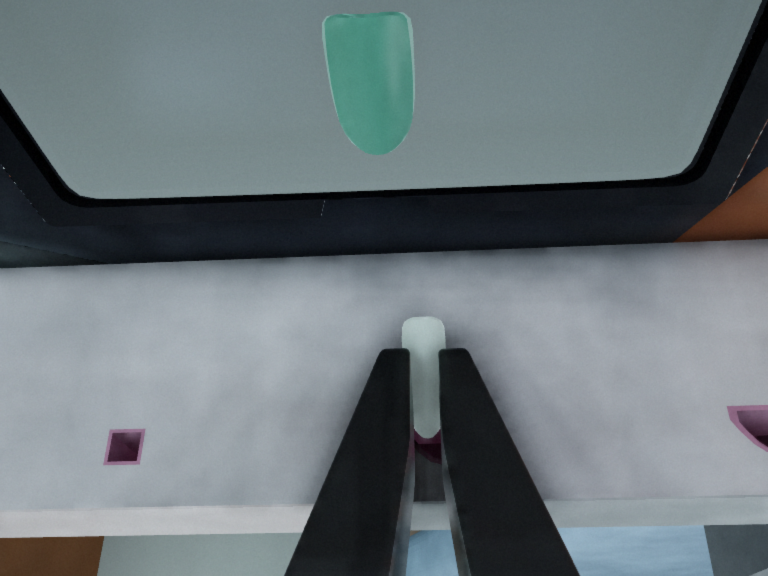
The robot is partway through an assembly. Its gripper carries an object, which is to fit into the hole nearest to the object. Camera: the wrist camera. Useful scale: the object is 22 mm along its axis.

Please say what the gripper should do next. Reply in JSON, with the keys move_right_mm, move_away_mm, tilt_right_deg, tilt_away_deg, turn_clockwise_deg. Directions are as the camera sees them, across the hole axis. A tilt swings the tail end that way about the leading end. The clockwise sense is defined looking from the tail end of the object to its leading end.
{"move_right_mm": 2.3, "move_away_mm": -0.1, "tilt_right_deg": 0, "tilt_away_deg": -25, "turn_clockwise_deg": 0}
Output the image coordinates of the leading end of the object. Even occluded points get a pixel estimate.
(427, 436)
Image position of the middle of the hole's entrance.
(443, 438)
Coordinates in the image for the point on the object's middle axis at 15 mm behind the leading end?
(424, 357)
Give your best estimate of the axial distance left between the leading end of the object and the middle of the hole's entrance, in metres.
0.0011
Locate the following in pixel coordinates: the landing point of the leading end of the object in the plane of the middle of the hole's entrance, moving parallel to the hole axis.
(427, 438)
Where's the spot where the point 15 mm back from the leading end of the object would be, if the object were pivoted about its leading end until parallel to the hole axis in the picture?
(425, 396)
